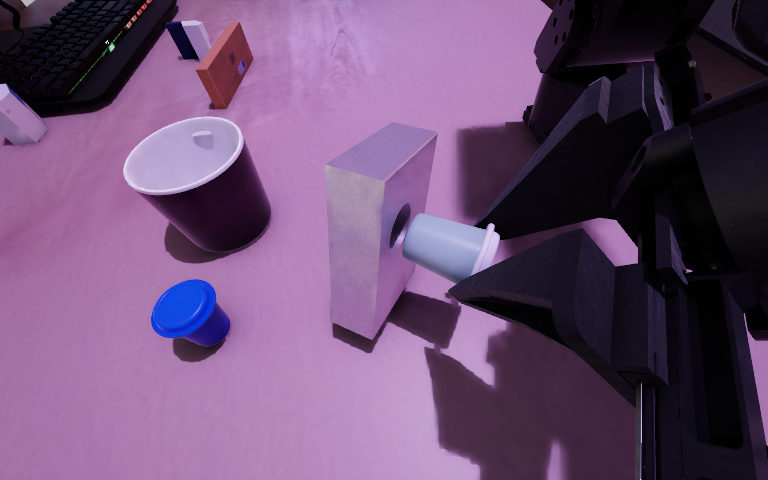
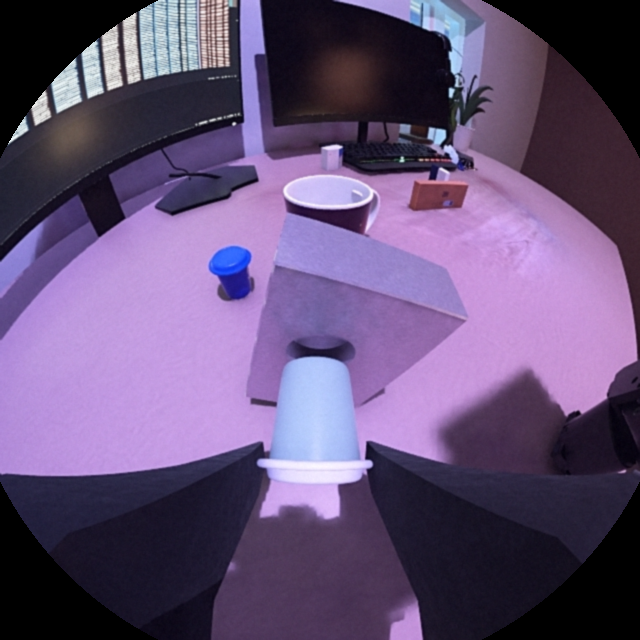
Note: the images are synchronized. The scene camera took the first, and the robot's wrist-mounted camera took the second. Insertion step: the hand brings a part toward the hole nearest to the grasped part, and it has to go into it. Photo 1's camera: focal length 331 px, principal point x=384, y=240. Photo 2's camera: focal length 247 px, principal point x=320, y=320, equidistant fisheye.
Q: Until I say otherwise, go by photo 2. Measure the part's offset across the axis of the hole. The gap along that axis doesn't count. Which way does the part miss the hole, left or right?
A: left

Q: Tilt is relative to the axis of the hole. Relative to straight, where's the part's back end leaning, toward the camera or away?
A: It's leaning away from the camera.
